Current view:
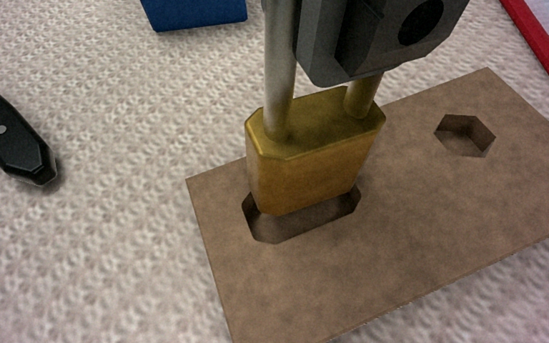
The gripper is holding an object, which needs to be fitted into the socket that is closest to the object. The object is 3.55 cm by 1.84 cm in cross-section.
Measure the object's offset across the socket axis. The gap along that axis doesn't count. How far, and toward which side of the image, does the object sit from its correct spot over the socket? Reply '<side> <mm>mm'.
right 0.7mm

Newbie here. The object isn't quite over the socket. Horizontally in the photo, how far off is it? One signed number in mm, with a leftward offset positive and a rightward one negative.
-0.7 mm

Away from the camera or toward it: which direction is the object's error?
Away from the camera.

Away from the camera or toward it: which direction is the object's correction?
Toward the camera.

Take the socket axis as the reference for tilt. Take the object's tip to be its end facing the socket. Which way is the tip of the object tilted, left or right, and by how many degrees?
Left, 6 degrees

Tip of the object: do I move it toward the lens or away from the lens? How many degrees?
Away from the lens, 2°

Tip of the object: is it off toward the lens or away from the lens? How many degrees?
Toward the lens, 2°

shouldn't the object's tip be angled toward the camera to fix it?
no
